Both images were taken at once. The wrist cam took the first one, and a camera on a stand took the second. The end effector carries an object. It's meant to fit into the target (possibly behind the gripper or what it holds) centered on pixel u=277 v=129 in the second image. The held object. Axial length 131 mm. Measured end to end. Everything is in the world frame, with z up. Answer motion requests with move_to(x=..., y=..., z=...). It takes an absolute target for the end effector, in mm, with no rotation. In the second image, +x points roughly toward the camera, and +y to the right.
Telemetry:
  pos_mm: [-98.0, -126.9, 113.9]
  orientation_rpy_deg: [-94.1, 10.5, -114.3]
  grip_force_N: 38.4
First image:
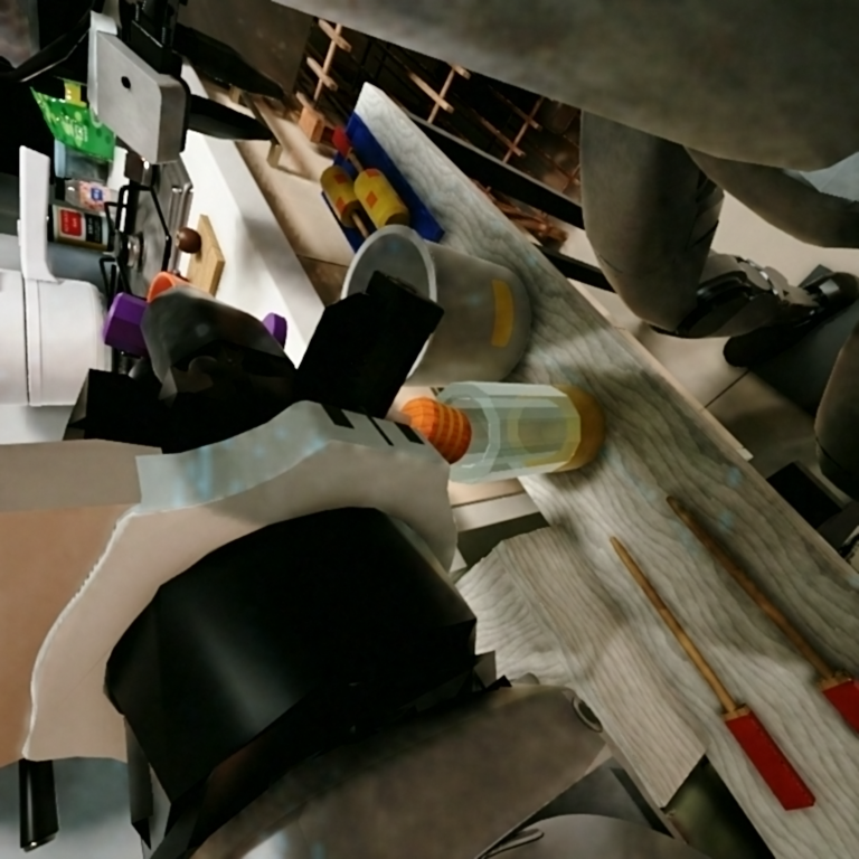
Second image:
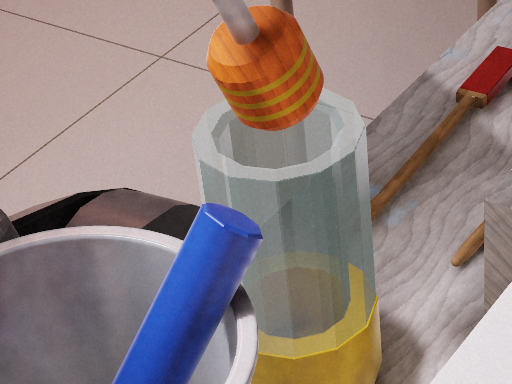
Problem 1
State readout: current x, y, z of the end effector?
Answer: [-98.0, -126.9, 113.9]

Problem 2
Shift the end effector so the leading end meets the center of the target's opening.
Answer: move_to(x=-94.1, y=-129.2, z=107.5)
